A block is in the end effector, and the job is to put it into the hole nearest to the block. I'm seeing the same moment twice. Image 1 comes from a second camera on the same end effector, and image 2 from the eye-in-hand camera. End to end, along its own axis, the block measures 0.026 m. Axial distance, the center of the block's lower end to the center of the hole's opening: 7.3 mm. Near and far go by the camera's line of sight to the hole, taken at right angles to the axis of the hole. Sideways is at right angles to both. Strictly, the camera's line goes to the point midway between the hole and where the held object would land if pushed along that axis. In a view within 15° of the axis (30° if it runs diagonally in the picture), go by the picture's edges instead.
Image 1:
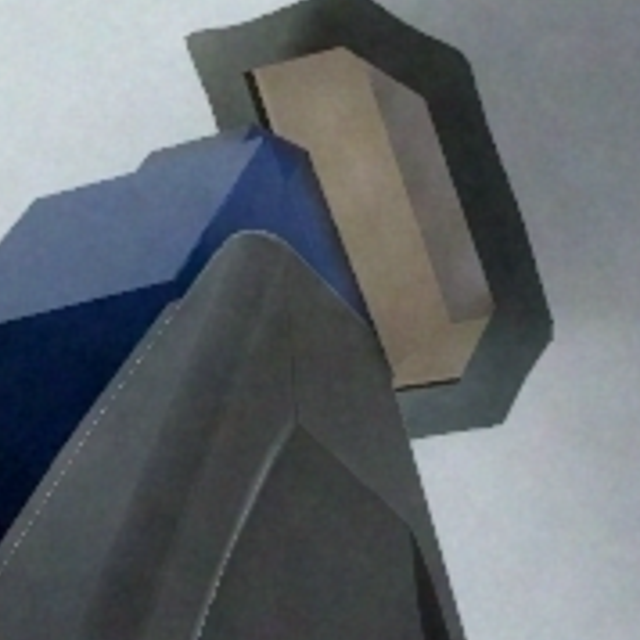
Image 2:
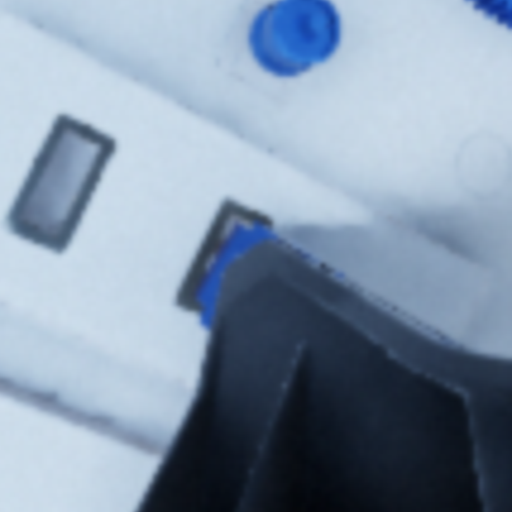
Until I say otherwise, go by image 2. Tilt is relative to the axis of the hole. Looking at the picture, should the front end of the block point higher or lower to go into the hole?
lower
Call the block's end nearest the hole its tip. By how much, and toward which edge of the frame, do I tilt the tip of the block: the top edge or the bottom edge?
14° toward the bottom edge
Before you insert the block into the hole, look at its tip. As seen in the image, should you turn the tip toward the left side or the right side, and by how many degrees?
The right side, 9 degrees
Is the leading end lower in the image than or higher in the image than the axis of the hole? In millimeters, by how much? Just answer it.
Higher, 0.7 mm
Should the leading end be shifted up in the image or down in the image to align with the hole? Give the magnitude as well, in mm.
Down, 0.7 mm
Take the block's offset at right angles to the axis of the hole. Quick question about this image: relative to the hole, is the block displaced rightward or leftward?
It's displaced leftward.
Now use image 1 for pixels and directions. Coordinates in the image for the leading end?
(277, 281)
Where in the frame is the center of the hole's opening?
(378, 222)
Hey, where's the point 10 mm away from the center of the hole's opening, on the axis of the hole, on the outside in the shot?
(283, 286)
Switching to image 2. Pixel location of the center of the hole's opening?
(232, 266)
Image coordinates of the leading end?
(231, 266)
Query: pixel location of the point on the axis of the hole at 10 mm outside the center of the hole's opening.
(244, 270)
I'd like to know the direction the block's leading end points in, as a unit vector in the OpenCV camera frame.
[-0.45, -0.31, 0.84]
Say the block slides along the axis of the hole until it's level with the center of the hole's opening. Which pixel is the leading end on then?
(222, 263)
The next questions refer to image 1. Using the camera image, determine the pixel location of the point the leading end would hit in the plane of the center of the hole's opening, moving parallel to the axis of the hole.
(346, 235)
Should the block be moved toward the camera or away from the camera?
toward the camera
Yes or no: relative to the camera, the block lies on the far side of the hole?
Yes
